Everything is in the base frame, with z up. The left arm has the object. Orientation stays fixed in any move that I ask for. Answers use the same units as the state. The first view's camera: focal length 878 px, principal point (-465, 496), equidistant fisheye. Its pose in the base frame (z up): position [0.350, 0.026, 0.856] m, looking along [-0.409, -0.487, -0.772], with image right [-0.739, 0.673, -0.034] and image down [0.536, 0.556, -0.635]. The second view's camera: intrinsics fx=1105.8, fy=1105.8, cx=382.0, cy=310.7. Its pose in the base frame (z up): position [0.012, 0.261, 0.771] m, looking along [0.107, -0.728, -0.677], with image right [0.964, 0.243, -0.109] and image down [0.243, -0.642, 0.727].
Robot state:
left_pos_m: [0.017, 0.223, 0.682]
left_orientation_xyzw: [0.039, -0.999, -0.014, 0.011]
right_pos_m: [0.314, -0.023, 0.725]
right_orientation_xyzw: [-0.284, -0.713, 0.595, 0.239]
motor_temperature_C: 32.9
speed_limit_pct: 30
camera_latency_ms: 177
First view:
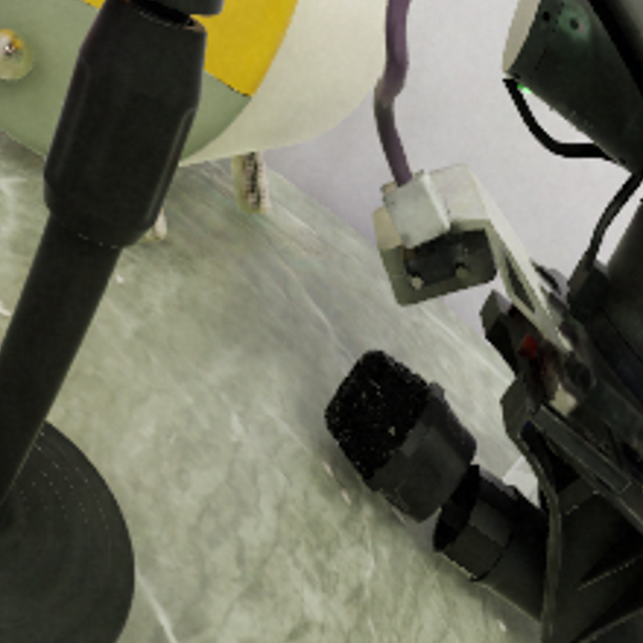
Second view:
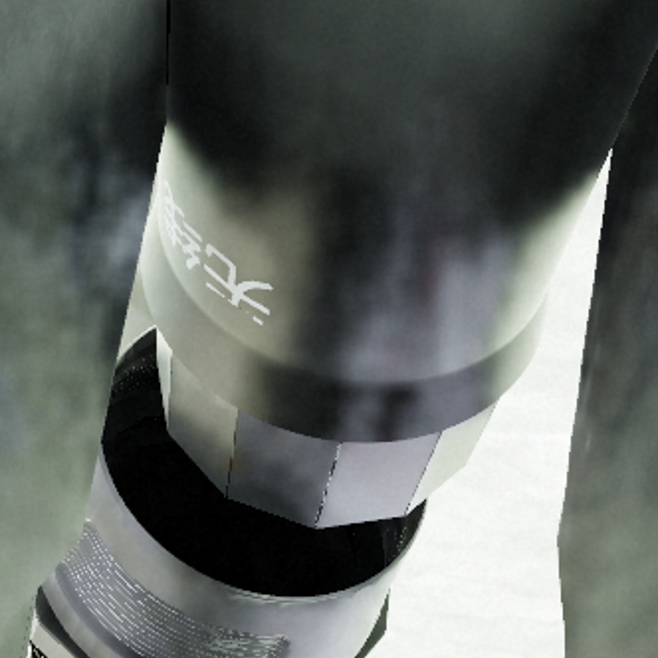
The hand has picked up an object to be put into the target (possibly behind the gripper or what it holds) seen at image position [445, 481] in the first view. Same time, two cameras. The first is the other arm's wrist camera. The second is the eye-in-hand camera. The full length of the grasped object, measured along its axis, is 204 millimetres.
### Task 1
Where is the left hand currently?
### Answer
[0.017, 0.223, 0.682]
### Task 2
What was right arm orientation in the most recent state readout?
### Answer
[-0.284, -0.713, 0.595, 0.239]
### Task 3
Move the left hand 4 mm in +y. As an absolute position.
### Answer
[0.017, 0.227, 0.682]
